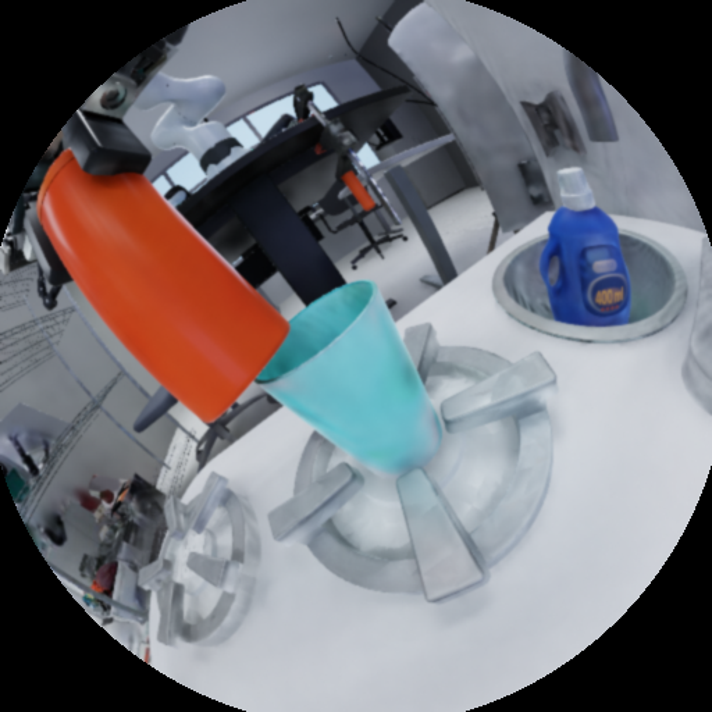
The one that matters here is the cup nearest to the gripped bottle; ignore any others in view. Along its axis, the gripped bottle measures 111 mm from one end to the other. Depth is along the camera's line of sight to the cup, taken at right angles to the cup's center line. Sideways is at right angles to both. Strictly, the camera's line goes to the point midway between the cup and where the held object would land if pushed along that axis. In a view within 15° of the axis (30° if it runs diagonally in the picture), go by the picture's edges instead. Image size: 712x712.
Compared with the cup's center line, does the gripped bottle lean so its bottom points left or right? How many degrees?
5 degrees right

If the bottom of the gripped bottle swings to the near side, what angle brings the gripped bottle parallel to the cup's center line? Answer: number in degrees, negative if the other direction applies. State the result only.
-8

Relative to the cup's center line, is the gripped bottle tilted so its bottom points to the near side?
Yes

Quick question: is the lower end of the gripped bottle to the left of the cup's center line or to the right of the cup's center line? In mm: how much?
22.9 mm left

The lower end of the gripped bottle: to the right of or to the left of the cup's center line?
Left

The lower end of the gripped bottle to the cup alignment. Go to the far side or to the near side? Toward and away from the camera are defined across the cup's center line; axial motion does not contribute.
Far side

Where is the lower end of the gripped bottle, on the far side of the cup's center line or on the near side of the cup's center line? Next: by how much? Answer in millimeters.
8.5 mm to the near side
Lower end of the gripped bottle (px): [248, 373]
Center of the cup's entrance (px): [309, 325]
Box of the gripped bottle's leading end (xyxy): [208, 326, 292, 425]
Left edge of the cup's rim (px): [254, 375]
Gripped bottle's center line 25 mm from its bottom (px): [183, 310]
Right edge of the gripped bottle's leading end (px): [292, 326]
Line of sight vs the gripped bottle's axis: 83 degrees
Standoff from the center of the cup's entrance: 4.0 mm
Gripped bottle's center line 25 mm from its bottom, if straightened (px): [186, 305]
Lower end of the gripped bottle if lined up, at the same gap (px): [301, 315]
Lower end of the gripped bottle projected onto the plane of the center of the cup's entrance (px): [257, 383]
